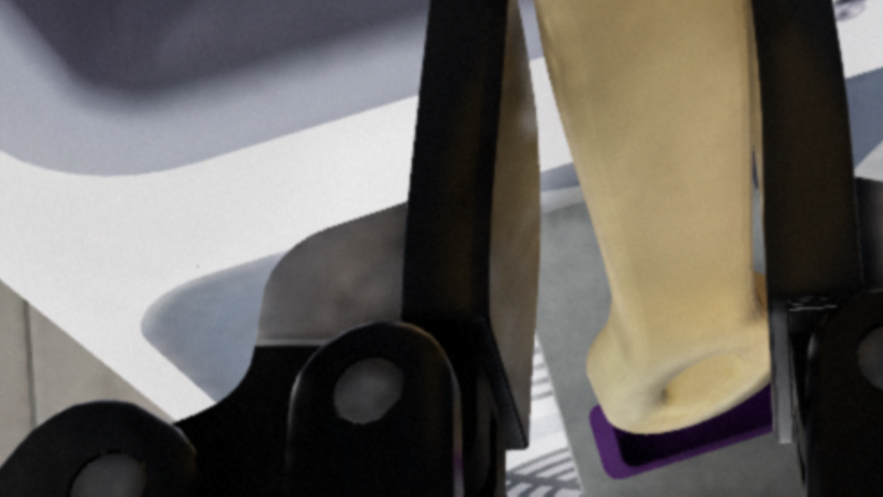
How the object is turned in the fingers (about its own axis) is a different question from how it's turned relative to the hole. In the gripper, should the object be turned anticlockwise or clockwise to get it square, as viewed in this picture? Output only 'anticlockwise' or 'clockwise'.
clockwise
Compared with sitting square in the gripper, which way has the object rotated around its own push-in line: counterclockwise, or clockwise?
It has rotated counterclockwise, by 21 degrees.
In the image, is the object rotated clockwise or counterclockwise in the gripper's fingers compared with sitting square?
counterclockwise
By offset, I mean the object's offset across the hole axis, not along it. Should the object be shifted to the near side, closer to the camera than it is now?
No
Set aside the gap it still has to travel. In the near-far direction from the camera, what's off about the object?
It's too near the camera.
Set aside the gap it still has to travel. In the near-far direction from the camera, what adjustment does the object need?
Move it farther from the camera.
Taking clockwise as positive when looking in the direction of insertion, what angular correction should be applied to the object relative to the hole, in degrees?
6°
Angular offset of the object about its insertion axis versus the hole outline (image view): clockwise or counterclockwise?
counterclockwise
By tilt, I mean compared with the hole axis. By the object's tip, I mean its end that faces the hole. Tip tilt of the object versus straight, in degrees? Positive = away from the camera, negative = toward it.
-5°
